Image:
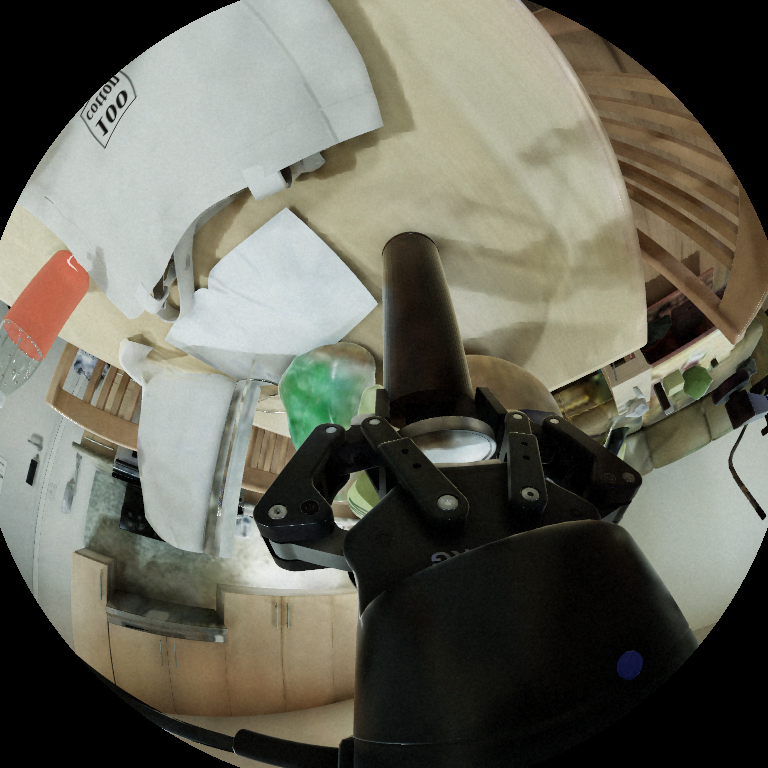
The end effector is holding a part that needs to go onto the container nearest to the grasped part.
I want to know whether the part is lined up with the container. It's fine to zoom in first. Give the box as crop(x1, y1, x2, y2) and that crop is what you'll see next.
crop(320, 330, 510, 520)
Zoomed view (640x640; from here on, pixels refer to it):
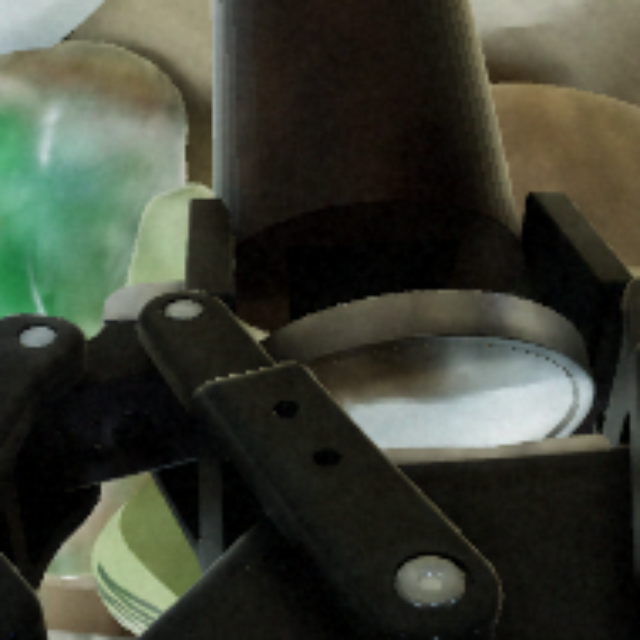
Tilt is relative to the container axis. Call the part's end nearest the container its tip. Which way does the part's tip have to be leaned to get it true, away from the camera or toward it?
Toward
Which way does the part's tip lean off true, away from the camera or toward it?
Away
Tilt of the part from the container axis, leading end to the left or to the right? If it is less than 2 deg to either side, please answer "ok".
ok
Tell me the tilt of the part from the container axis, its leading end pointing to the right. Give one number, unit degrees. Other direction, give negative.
-0.9
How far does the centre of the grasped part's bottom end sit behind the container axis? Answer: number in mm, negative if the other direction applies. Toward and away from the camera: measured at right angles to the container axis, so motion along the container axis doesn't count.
-9.3
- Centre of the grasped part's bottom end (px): [406, 388]
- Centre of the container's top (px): [370, 282]
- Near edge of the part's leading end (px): [399, 291]
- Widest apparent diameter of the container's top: 313 px
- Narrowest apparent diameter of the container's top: 140 px
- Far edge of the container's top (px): [377, 342]
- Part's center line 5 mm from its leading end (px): [410, 417]
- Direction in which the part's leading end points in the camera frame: [0.00, -0.77, 0.64]
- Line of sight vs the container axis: 63.8 deg
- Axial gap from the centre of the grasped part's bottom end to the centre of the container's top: 23.4 mm
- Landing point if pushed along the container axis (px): [392, 255]
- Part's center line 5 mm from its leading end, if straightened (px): [409, 418]
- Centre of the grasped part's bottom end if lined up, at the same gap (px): [381, 409]
